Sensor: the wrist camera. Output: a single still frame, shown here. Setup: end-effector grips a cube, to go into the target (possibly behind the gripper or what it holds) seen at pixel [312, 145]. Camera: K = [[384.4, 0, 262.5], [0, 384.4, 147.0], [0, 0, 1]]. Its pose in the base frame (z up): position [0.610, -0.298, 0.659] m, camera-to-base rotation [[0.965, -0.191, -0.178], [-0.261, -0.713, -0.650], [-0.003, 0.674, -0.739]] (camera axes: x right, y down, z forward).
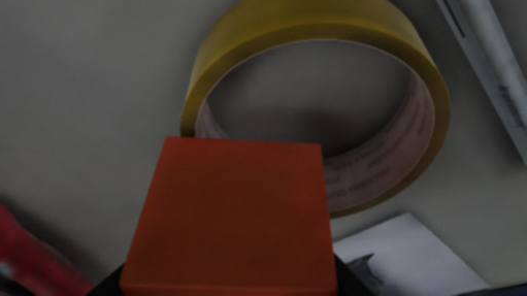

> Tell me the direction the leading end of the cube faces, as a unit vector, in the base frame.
[0.00, 0.01, -1.00]
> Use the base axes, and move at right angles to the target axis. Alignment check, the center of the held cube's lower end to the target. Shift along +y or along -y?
+y
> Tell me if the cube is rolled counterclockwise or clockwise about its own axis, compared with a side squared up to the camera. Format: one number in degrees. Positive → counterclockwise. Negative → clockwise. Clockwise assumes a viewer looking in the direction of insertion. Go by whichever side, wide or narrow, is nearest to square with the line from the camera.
1
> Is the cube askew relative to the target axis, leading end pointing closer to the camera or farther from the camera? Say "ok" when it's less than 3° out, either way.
ok
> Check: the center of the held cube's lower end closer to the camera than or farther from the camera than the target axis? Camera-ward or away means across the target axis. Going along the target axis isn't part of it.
farther
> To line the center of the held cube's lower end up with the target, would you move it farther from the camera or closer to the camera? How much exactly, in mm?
16 mm closer
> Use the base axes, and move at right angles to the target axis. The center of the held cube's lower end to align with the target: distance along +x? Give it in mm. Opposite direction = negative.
28
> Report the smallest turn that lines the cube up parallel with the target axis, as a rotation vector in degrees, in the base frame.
[0, 0, 0]
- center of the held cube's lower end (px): x=241, y=191
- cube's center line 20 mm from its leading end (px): x=238, y=239
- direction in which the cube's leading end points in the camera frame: [0.00, -0.68, 0.73]
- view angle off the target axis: 43°
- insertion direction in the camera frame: [0.00, -0.67, 0.74]
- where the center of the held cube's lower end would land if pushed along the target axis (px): x=242, y=181
